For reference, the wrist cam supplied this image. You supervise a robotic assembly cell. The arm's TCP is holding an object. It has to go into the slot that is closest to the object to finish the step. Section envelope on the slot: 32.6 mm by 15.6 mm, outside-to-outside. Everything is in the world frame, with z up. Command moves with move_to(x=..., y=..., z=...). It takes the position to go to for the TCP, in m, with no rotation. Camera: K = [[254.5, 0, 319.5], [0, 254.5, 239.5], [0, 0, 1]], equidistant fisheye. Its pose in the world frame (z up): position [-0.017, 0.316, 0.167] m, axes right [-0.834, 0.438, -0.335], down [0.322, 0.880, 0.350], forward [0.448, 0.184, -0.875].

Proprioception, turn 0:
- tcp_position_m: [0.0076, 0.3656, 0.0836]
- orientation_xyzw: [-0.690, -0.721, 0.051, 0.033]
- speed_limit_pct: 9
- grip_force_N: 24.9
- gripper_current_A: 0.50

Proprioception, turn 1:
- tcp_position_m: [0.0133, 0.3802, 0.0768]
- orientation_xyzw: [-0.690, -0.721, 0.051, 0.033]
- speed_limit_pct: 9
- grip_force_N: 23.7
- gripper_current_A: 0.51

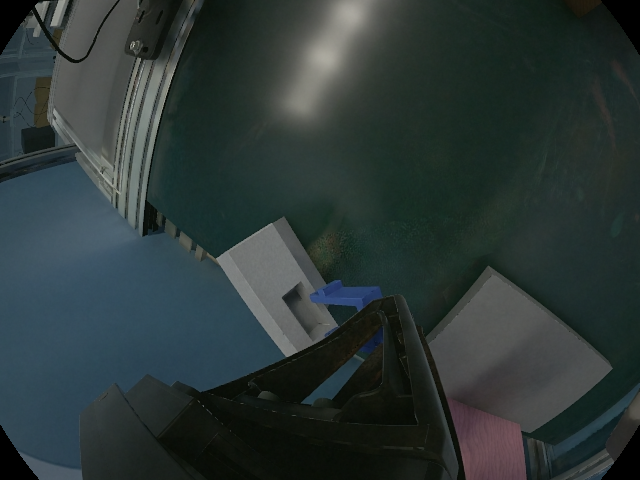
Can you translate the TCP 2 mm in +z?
move_to(x=0.0133, y=0.3802, z=0.0788)

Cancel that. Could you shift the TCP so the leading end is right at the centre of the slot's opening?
move_to(x=0.0186, y=0.3727, z=0.0830)
